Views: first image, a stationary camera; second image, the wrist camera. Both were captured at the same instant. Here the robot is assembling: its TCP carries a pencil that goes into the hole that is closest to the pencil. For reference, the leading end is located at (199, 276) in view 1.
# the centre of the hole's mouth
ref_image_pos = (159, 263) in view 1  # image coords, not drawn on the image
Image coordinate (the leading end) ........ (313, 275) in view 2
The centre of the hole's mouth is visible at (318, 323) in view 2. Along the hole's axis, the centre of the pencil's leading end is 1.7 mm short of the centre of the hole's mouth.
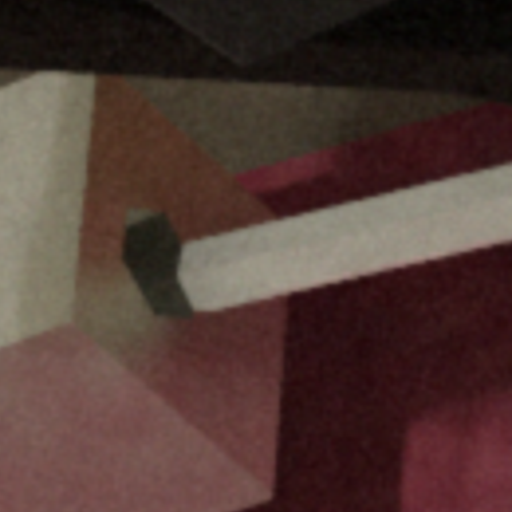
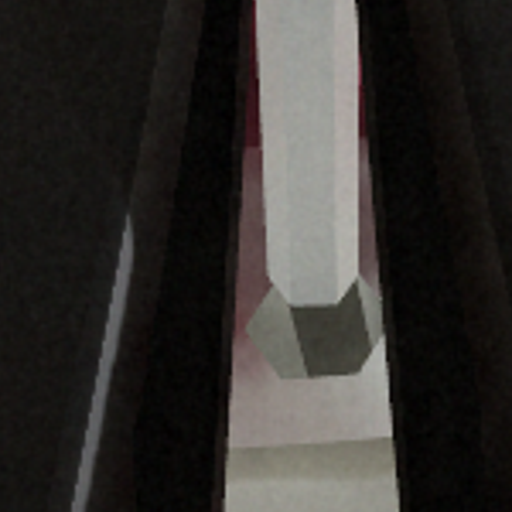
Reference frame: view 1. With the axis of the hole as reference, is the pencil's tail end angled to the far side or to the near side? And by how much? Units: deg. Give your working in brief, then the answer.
If it were straight, the pencil would be seen about 60° from end-on
It's seen about 56° from end-on
Its tail end leans 60 - 56 = 4° to the near side, so its leading end points to the far side
Answer: near side, 4°

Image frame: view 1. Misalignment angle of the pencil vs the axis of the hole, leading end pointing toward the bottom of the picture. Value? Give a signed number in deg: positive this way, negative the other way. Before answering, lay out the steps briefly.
Leading end at (199, 276)
20 mm back along its center line: (405, 227)
If it were straight, that would be at (406, 201)
The difference has a component of 23.8 px toward the bottom of the picture
At about 12.78 px/mm, that's 23.8 / 12.78 = 1.9 mm
Its tail end leans asin(1.9 / 20) = 5° that way, so its leading end points toward the top of the picture
Answer: -5

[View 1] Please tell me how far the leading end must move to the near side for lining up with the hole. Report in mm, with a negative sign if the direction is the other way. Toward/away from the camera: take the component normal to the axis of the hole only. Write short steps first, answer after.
View 1: leading end at (199, 276), hole at (159, 263)
View 2: leading end at (313, 275), hole at (318, 323)
Let g be the gap along the axis, d the offset away from view 1's camera, and s the offset downward in view 1
s ≈ 2.1 mm
In view 1 it looks 2.6 mm out along the axis: 0.86 g + 0.51 d = 2.6
In view 2 it looks 0.4 mm across the axis (right is positive): -0.55 d + 0.84 s = 0.4
Solving: g = 1.6 mm, d = 2.5 mm
Answer: 2.5
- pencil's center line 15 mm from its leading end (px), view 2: (310, 146)
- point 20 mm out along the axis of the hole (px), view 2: (277, 156)
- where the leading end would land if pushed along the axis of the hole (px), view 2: (316, 288)
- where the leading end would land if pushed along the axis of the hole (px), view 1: (182, 283)
